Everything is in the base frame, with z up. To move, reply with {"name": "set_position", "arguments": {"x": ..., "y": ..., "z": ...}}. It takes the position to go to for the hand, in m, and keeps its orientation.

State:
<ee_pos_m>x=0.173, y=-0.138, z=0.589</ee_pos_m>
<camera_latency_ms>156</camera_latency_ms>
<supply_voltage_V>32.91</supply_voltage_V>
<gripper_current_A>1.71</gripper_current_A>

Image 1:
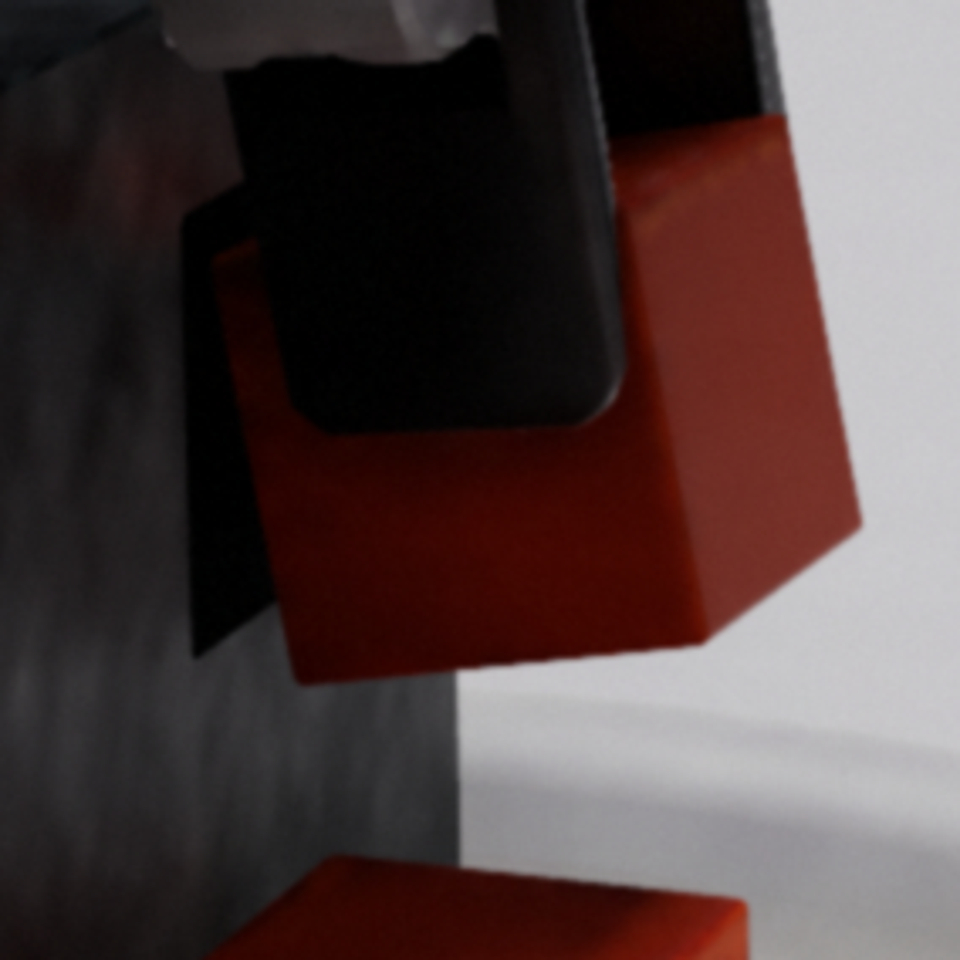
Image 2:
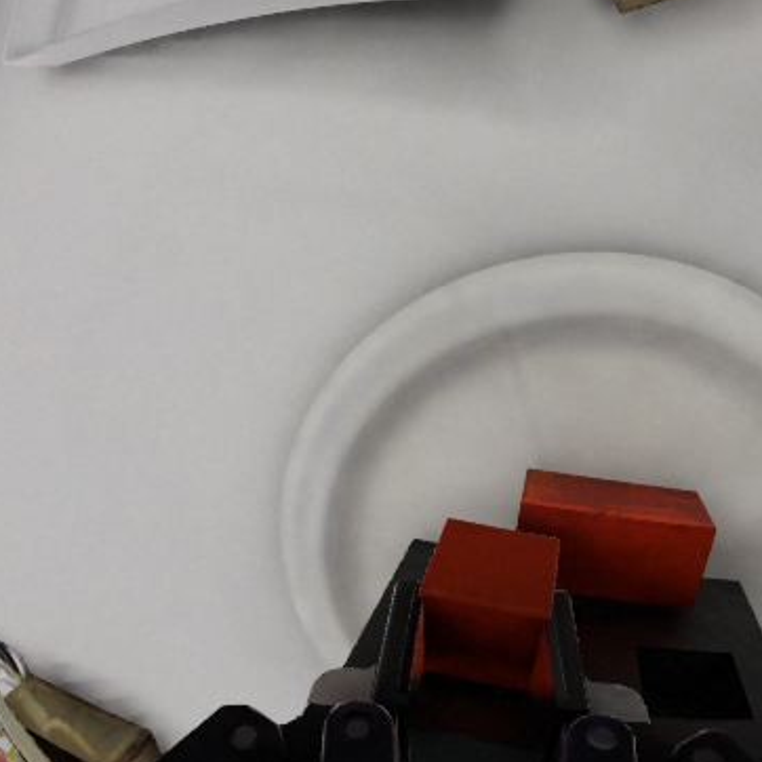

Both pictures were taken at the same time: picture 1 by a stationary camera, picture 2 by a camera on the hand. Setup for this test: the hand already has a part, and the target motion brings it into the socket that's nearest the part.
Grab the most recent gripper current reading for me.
1.71 A
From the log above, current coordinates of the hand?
x=0.173, y=-0.138, z=0.589
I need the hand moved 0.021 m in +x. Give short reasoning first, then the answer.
Now at x=0.173, y=-0.138, z=0.589
Move by x=0.021, y=0.000, z=0.000
x: 0.173 + 0.021 = 0.194
y: -0.138 + 0.000 = -0.138
z: 0.589 + 0.000 = 0.589
Final answer: {"name": "set_position", "arguments": {"x": 0.194, "y": -0.138, "z": 0.589}}
